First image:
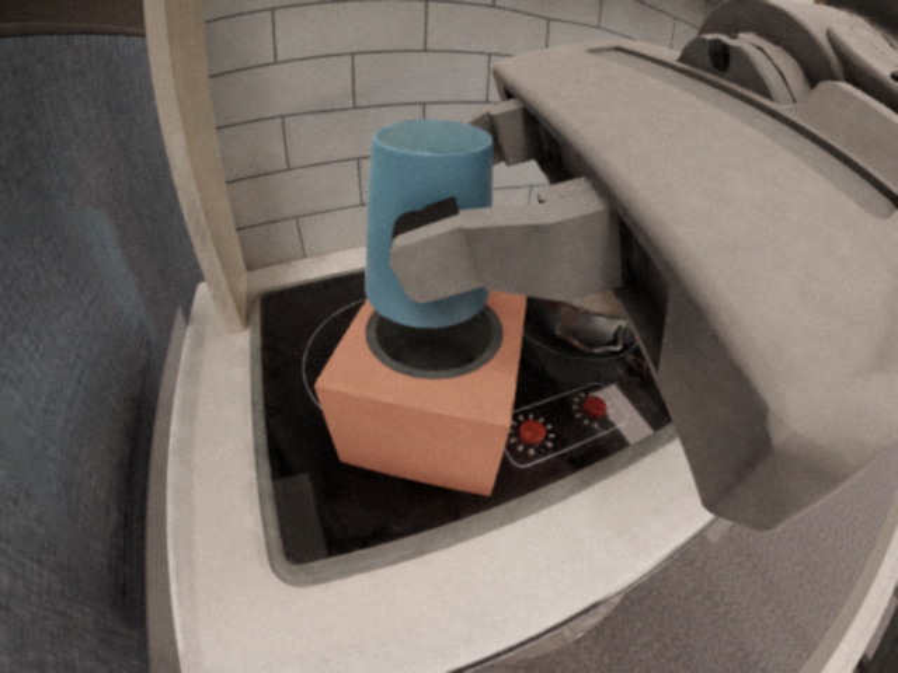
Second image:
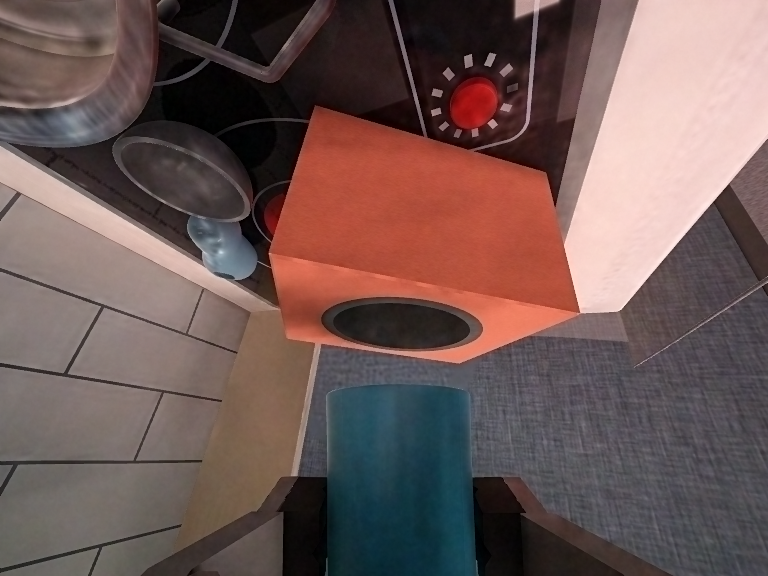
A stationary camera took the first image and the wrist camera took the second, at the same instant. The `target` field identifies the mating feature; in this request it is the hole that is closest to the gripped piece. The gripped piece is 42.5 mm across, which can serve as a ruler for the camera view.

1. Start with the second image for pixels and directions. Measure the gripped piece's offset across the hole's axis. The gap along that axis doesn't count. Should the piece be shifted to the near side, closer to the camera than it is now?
Yes
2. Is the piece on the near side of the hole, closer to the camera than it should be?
No
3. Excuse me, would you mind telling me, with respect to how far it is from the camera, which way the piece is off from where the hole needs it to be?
Too far from the camera
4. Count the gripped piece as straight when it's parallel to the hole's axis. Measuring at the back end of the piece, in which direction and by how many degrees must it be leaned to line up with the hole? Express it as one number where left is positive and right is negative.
+4.8°
